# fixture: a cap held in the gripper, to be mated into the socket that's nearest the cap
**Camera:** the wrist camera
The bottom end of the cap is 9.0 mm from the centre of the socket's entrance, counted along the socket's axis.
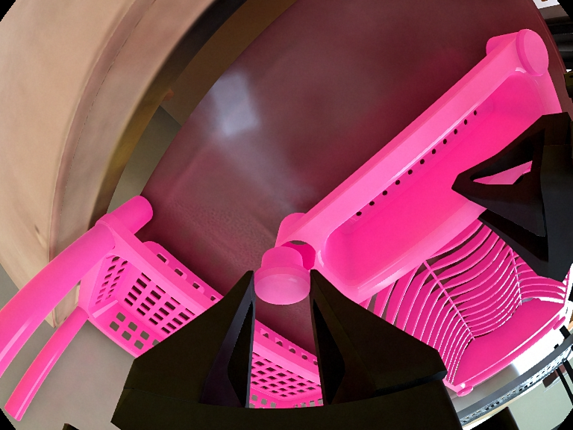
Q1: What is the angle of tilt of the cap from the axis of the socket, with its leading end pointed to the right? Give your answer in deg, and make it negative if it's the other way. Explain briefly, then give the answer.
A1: Leading end at [282, 260]
20 mm back along its center line: [282, 290]
If it were straight, that would be at [277, 285]
The difference has a component of 5.3 px to the right
At about 2.06 px/mm, that's 5.3 / 2.06 = 2.6 mm
Its rear end leans asin(2.6 / 20) = 7° that way, so its leading end points to the left
=> -7
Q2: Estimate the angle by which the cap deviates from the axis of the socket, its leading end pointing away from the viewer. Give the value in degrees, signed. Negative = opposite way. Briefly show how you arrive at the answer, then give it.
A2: Leading end at [282, 260]
20 mm back along its center line: [282, 290]
If it were straight, that would be at [277, 285]
The difference has a component of 5.2 px away from the viewer
At about 1.45 px/mm, that's 5.2 / 1.45 = 3.6 mm
Its rear end leans asin(3.6 / 20) = 10° that way, so its leading end points toward the viewer
=> -10
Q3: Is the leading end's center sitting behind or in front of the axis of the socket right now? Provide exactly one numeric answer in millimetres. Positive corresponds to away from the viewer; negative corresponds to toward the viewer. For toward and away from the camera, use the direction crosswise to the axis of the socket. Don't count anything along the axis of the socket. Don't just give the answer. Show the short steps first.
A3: Leading end at [282, 260], socket at [296, 257]
Gap along the axis ≈ 9.0 mm
Pushed straight in, it lands at [283, 251]
Its miss has a component of 4.5 px toward the viewer
Scale that way ≈ 1.39 px/mm
Offset = 4.5 / 1.39 = 3.2 mm
=> -3.2
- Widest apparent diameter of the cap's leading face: 40 px
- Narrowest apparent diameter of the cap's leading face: 27 px
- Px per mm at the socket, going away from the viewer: 1.4
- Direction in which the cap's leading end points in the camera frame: [-0.02, -0.61, 0.79]
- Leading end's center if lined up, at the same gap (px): [295, 267]
